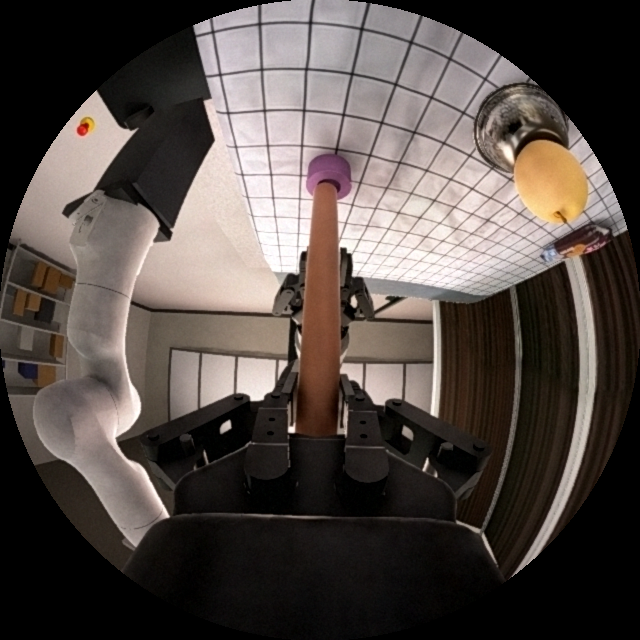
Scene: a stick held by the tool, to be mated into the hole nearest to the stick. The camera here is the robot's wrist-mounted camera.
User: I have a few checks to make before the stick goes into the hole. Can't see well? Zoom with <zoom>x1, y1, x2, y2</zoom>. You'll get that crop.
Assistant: <zoom>260, 170, 380, 290</zoom>
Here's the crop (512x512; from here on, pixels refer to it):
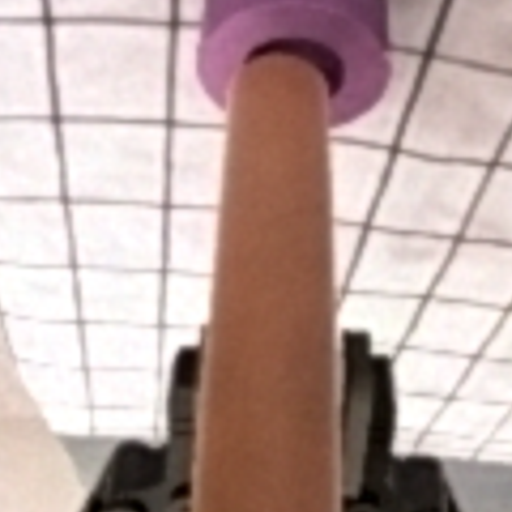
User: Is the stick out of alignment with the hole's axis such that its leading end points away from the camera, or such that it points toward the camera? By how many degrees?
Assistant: Away, 13 deg
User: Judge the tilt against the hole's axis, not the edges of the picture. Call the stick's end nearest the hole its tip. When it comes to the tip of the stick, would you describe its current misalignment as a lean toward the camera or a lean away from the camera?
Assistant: Away
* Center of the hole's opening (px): (293, 73)
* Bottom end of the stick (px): (278, 91)
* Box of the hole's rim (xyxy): [241, 37, 345, 107]
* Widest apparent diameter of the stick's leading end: 98 px
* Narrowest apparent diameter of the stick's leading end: 78 px
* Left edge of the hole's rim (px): (241, 71)
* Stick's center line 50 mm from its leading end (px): (273, 207)
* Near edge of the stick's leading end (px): (279, 51)
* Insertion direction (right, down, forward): [0.04, -0.98, 0.19]
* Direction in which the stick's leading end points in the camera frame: [0.04, -0.91, 0.41]
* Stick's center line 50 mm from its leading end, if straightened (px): (271, 240)
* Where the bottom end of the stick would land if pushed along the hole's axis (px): (279, 67)
